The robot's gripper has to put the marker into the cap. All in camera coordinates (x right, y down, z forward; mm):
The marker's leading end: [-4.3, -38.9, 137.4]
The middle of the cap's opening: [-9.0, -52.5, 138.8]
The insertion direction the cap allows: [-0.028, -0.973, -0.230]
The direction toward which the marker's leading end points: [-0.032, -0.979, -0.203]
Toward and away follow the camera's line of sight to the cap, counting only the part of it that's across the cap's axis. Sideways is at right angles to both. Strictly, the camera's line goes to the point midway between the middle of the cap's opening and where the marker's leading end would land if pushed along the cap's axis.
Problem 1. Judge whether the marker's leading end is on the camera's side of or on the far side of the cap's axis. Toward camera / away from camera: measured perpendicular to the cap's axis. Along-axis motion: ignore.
Camera's side
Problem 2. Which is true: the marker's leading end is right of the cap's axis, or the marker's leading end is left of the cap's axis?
Right
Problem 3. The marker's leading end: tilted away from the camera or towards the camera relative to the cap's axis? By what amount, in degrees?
Away, 2°
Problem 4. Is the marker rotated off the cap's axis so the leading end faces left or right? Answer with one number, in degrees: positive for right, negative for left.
0
